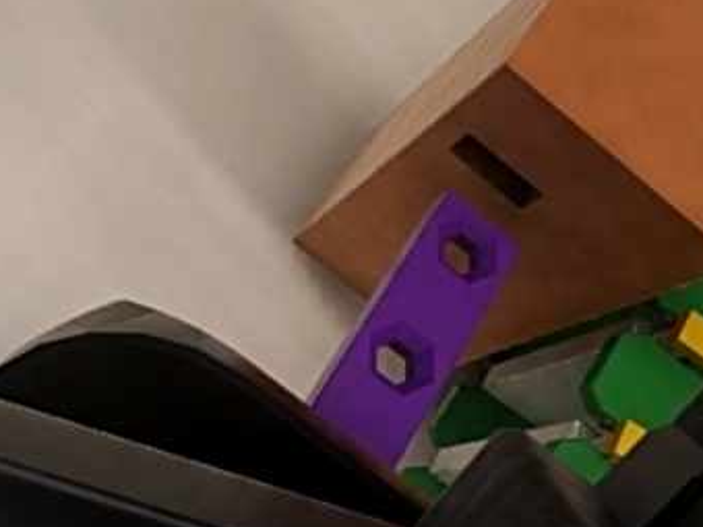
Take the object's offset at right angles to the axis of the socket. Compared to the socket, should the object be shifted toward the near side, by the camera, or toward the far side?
Toward the near side, 1.9 mm.

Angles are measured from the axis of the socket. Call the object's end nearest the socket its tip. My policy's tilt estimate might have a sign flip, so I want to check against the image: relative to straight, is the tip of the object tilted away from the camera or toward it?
The tip is tilted away from the camera.

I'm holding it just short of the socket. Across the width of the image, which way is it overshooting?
To the right.

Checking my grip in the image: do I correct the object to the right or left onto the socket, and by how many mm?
Left, 1.7 mm

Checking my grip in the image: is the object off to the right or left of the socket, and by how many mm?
Right, 1.7 mm

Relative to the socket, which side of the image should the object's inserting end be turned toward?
Right

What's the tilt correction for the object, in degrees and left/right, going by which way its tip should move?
2° right
